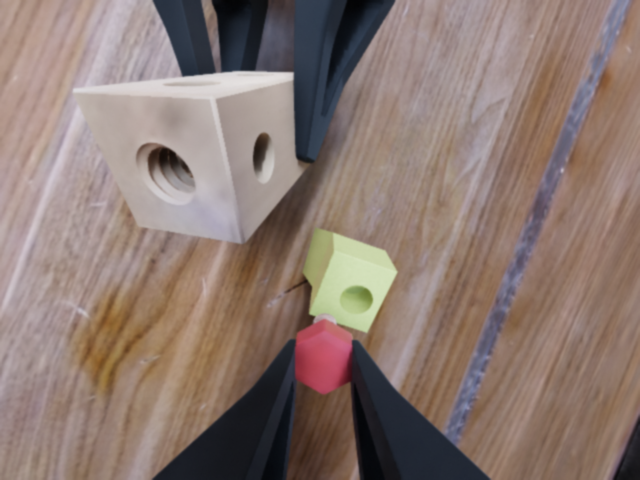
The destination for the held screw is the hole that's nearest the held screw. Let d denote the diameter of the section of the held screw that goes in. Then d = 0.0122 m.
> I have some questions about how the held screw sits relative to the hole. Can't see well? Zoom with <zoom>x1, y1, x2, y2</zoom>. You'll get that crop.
<zoom>250, 260, 400, 410</zoom>
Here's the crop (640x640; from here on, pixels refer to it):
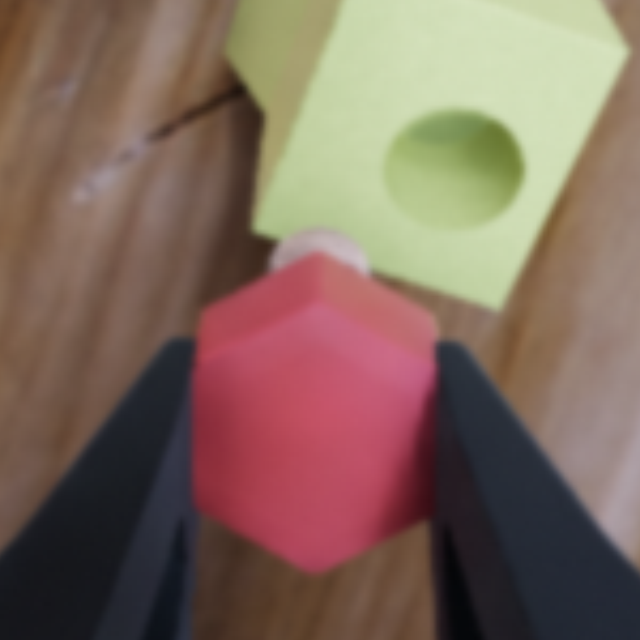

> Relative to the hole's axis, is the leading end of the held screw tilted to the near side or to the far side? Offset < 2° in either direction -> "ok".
Far side

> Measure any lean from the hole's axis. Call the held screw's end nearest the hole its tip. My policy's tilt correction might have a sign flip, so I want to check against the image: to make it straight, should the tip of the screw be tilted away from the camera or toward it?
The tip should be tilted toward the camera.

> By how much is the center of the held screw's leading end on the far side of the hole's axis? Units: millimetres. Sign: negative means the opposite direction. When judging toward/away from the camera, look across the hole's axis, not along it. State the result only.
10.0

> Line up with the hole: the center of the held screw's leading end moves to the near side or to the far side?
Near side

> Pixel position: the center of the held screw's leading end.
[319, 273]

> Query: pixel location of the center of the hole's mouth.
[453, 170]

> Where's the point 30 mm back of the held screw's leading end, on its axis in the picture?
[316, 420]

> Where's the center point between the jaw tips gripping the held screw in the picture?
[314, 390]

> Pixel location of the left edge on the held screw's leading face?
[267, 276]

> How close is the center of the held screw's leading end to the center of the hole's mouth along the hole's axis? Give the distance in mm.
4.7 mm

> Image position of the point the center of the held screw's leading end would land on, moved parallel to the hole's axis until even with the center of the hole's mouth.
[319, 249]

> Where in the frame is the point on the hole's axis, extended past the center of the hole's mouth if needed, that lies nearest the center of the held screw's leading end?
[457, 193]
